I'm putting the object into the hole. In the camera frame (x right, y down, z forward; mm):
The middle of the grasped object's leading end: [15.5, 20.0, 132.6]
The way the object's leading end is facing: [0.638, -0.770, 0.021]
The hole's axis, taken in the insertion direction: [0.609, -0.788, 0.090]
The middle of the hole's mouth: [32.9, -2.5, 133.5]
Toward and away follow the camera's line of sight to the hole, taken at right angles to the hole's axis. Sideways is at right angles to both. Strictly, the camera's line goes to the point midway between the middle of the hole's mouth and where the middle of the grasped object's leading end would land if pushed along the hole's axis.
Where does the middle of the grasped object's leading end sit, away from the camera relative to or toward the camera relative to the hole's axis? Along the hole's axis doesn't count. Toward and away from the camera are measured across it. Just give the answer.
Away

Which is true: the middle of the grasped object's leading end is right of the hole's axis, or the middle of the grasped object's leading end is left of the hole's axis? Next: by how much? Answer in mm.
0 mm

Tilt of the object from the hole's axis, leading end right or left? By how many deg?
Right, 3°

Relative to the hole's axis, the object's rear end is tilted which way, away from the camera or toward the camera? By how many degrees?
Away, 4°
